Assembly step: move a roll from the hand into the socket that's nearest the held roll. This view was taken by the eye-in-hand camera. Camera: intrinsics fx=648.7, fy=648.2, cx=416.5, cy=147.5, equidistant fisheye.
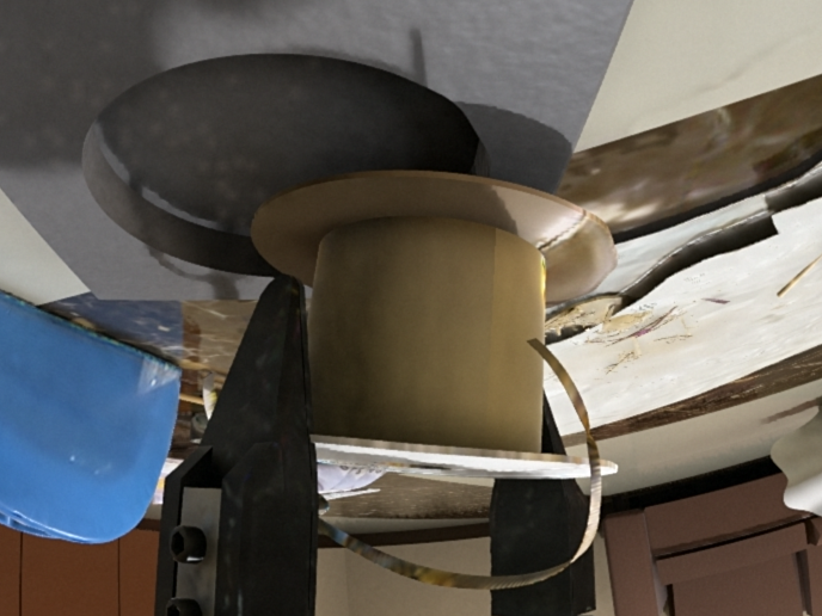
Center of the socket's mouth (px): [287, 195]
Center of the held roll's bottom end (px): [434, 259]
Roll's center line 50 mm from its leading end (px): [412, 503]
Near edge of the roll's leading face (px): [451, 171]
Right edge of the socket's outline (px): [492, 187]
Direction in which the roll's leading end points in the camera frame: [0.09, -0.85, 0.51]
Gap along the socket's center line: 8.3 mm
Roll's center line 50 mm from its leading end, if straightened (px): [459, 502]
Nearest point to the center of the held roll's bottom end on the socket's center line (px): [286, 233]
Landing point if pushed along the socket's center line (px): [430, 224]

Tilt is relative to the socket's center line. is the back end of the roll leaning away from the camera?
yes

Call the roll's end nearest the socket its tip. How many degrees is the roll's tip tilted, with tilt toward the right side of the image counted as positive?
10°

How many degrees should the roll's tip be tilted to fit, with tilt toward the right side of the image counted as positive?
-10°

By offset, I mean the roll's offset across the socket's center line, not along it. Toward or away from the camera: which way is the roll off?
Away from the camera

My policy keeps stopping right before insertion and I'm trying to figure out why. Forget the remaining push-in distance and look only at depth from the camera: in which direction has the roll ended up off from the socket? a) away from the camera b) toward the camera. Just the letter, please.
a
